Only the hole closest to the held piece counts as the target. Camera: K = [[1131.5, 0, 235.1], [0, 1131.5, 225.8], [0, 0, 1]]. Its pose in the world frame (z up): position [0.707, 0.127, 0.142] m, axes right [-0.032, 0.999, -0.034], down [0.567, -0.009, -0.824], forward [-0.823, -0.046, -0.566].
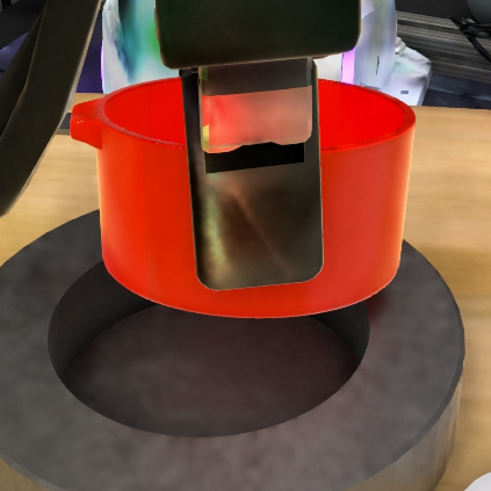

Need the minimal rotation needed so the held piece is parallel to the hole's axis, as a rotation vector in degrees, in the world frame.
[3, 14, 0]

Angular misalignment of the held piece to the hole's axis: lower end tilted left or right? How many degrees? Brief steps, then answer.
Lower end at (250, 259)
10 mm back along its center line: (251, 213)
If it were straight, that would be at (249, 219)
The difference has a component of 3.0 px right
At about 5.03 px/mm, that's 3.0 / 5.03 = 0.6 mm
Its top leans asin(0.6 / 10) = 3° that way, so its lower end points left
So: 3° left

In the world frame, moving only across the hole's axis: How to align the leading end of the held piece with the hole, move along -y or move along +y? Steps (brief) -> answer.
Move right ≈ -9.0 mm, along [-0.06, 1.00, 0.00]
Move to the far side ≈ -8.6 mm, along [-1.00, -0.06, 0.00]
y: -9.0 × 1.0 + -8.6 × -0.06 = -8.5 mm
So: -y

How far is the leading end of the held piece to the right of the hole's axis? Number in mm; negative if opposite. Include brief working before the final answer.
Lower end at (250, 259), hole at (208, 321)
Gap along the axis ≈ 8.6 mm
Pushed straight in, it lands at (251, 293)
Its miss has a component of 44.3 px right
Scale that way ≈ 4.9 px/mm
Offset = 44.3 / 4.9 = 9.0 mm
So: +9.0

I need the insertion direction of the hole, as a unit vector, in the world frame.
[0.00, 0.00, -1.00]

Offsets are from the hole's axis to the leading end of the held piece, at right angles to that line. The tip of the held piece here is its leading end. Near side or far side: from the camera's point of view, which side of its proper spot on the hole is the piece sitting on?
Far side

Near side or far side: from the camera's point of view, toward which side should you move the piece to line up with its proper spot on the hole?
Near side

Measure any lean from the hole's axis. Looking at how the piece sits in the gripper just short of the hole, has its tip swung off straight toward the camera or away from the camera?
Its tip has swung 14° toward the camera.

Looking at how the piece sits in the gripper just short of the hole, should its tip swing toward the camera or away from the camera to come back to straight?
Its tip should swing 14° away from the camera.
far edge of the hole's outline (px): (206, 230)
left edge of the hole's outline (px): (48, 329)
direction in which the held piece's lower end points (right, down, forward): [-0.02, 0.94, 0.34]
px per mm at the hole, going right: 5.0
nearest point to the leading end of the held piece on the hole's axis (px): (206, 287)
